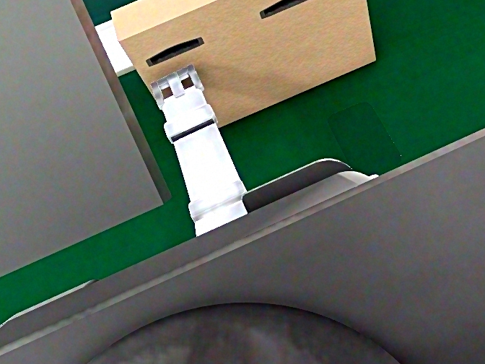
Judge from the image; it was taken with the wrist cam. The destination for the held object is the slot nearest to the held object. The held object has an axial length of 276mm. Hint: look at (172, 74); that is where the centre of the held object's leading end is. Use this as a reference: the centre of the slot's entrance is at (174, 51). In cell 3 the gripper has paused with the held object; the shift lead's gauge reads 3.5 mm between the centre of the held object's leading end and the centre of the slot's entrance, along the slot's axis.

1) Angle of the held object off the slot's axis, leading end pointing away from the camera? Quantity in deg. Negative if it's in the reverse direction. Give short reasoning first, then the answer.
Leading end at (172, 74)
50 mm back along its center line: (196, 147)
If it were straight, that would be at (198, 156)
The difference has a component of 8.8 px towards the camera
At about 1.7 px/mm, that's 8.8 / 1.7 = 5.2 mm
Its tail end leans asin(5.2 / 50) = 6° that way, so its leading end points away from the camera
Answer: 6
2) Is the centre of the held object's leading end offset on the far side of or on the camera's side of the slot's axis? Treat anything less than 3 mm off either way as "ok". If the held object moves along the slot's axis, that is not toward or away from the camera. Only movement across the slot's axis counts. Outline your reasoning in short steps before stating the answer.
Leading end at (172, 74), slot at (174, 51)
Gap along the axis ≈ 3.5 mm
Pushed straight in, it lands at (170, 69)
Its miss has a component of 16.2 px away from the camera
Scale that way ≈ 1.77 px/mm
Offset = 16.2 / 1.77 = 9.2 mm
Answer: Far side
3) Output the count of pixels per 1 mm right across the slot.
2.3
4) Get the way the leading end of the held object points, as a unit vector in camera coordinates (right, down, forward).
[-0.33, -0.64, 0.69]
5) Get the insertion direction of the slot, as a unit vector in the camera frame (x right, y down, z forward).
[-0.33, -0.72, 0.61]
